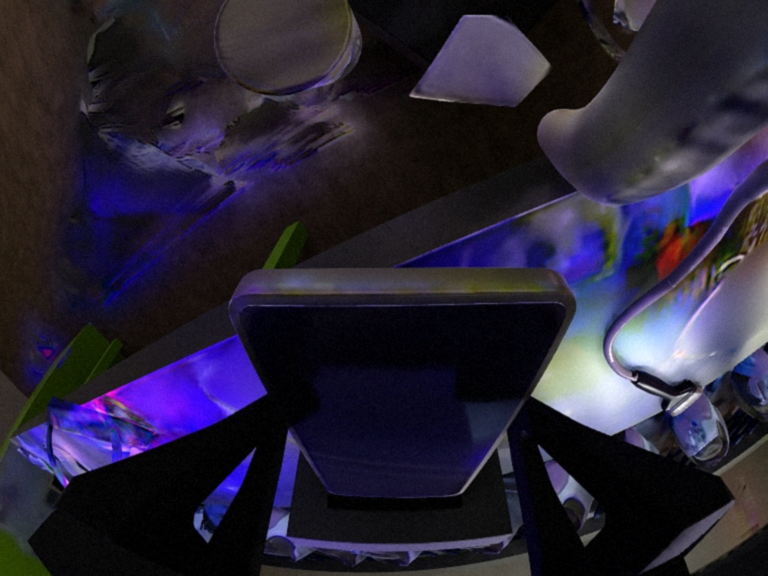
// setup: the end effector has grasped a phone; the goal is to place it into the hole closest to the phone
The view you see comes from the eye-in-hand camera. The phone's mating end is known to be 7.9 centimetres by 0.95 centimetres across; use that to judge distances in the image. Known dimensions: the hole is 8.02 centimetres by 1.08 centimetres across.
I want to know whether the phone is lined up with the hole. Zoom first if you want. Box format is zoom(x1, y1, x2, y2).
zoom(20, 106, 490, 576)
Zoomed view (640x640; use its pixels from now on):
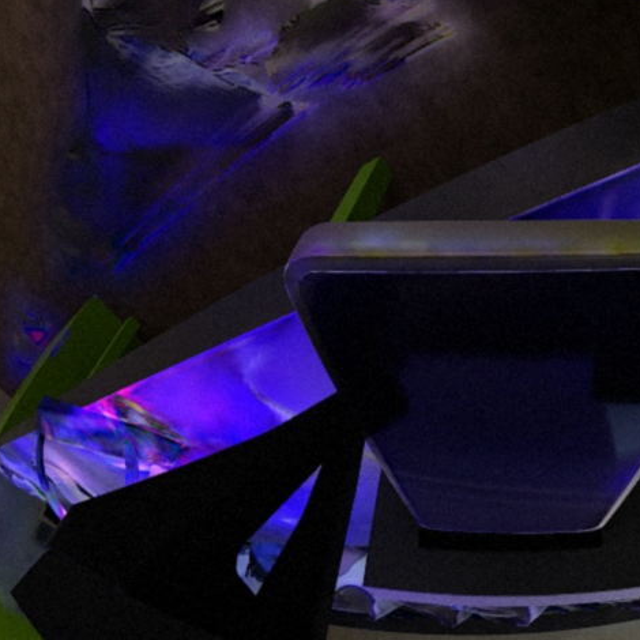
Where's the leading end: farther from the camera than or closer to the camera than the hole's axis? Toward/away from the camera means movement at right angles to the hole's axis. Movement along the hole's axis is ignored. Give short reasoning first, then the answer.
Leading end at [510, 523], hole at [510, 540]
Gap along the axis ≈ 1.8 mm
Pushed straight in, it lands at [510, 525]
Its miss has a component of 15.1 px farther from the camera
Scale that way ≈ 2.04 px/mm
Offset = 15.1 / 2.04 = 7.4 mm
So: Farther
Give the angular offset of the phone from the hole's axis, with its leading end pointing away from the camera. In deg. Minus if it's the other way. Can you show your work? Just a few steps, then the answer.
If it were straight, the phone would be seen about 19° from end-on
It's seen about 14° from end-on
Its rear end leans 19 - 14 = 5° closer to the camera, so its leading end points farther from the camera
So: 5
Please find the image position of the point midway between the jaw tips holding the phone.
[516, 411]
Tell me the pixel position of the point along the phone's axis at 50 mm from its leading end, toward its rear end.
[513, 489]
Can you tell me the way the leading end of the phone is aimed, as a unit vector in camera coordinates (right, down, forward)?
[0.01, 0.76, 0.65]
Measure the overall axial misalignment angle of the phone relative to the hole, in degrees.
5°
